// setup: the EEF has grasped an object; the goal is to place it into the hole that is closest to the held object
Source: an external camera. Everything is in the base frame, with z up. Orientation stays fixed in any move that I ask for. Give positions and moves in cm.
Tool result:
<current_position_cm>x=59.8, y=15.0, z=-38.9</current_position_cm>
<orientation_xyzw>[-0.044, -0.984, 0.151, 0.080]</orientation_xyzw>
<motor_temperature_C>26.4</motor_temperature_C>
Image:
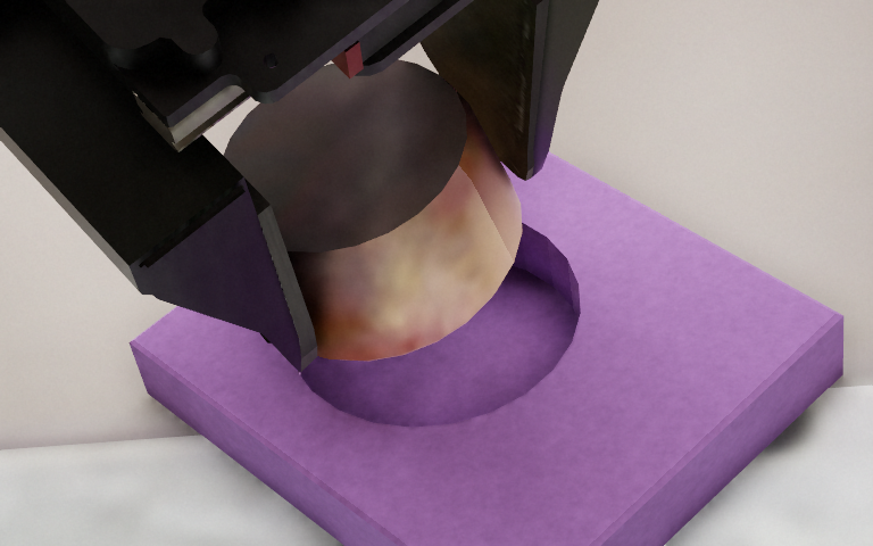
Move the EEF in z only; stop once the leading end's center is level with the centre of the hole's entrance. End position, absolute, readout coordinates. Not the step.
x=59.8, y=15.0, z=-39.9

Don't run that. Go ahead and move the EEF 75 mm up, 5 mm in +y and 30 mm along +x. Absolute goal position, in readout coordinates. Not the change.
x=62.8, y=15.5, z=-31.4
